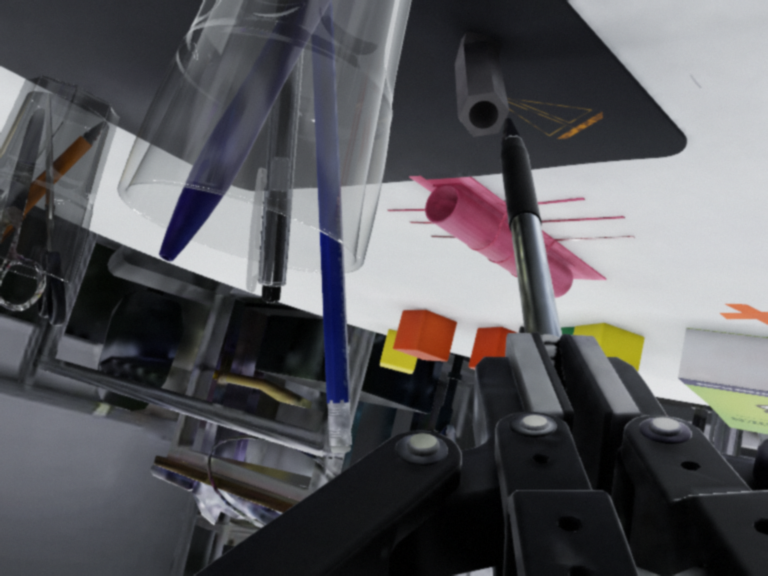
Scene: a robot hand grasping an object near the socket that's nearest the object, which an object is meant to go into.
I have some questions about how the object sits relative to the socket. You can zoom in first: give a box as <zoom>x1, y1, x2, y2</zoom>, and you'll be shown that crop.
<zoom>430, 40, 560, 170</zoom>
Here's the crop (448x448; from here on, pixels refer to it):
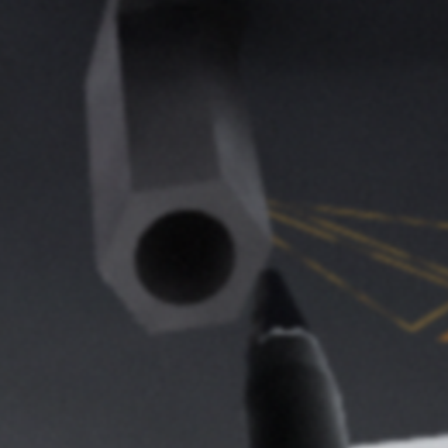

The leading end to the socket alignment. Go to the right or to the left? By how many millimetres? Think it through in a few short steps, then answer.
Leading end at [269, 278], socket at [185, 258]
Gap along the axis ≈ 16.6 mm
Pushed straight in, it lands at [257, 214]
Its miss has a component of 78.4 px to the right
Scale that way ≈ 9.86 px/mm
Offset = 78.4 / 9.86 = 8.0 mm
Final answer: 8.0 mm left

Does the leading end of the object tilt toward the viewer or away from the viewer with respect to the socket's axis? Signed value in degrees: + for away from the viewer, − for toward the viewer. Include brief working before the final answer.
Leading end at [269, 278]
30 mm back along its center line: [292, 416]
If it were straight, that would be at [295, 412]
The difference has a component of 3.5 px away from the viewer
At about 10.24 px/mm, that's 3.5 / 10.24 = 0.3 mm
Its tail end leans asin(0.3 / 30) = 1° that way, so its leading end points toward the viewer
Final answer: -1

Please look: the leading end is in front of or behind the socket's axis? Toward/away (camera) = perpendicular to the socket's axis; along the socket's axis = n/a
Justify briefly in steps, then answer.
Leading end at [269, 278], socket at [185, 258]
Gap along the axis ≈ 16.6 mm
Pushed straight in, it lands at [257, 214]
Its miss has a component of 29.3 px toward the viewer
Scale that way ≈ 9.16 px/mm
Offset = 29.3 / 9.16 = 3.2 mm
Final answer: in front
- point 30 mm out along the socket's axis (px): [200, 381]
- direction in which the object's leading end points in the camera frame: [0.06, -0.58, 0.81]
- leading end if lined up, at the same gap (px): [193, 323]
